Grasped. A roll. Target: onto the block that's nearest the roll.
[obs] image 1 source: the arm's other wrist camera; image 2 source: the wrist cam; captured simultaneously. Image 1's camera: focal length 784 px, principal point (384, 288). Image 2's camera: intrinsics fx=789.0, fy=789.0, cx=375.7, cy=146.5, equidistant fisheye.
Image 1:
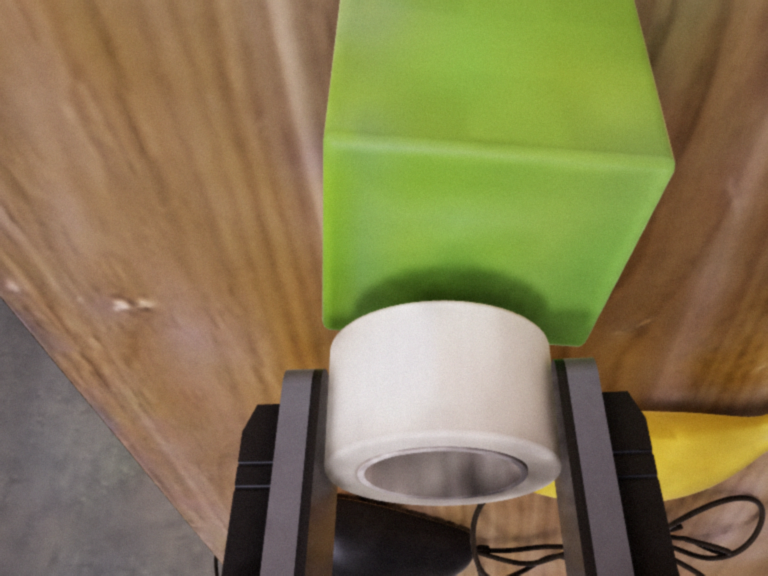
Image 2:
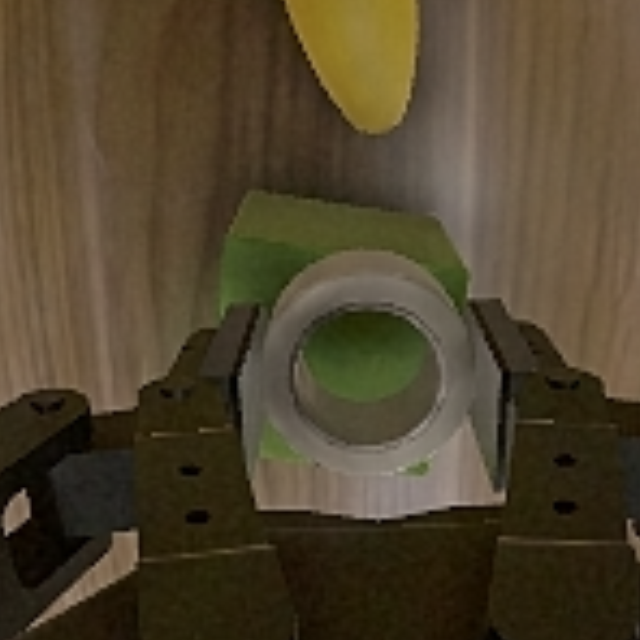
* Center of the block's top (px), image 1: (474, 262)
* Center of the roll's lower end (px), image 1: (438, 352)
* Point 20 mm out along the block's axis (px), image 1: (478, 358)
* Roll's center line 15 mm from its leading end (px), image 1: (440, 430)
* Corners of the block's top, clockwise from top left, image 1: (322, 140), (681, 167), (584, 350), (321, 332)
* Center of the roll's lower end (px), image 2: (364, 342)
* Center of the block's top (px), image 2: (331, 367)
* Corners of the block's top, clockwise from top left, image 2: (224, 236), (473, 271), (428, 479), (201, 450)
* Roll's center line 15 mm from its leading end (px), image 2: (366, 365)
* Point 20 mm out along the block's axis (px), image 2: (332, 408)
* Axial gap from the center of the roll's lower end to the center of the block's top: 0.0119 m
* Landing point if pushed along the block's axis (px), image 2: (362, 321)
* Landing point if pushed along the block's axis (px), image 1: (438, 299)
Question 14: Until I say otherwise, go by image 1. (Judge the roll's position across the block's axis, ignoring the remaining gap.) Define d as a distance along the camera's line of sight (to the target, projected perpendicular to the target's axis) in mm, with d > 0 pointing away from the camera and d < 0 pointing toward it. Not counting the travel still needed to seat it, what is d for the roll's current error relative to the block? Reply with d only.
11.2
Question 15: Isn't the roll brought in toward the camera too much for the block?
No
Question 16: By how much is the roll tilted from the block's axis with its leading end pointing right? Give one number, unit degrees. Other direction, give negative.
-1
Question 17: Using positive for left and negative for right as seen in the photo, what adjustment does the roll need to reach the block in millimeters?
-6.8 mm
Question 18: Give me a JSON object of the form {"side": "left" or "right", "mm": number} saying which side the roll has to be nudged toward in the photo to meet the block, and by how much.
{"side": "right", "mm": 6.8}
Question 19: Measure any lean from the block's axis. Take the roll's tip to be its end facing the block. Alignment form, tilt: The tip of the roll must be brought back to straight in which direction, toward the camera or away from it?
The tip must be brought back 6° away from the camera.
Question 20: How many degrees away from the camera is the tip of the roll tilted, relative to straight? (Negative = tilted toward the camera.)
-6°
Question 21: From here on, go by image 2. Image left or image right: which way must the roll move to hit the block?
Image left
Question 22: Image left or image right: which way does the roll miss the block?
Image right
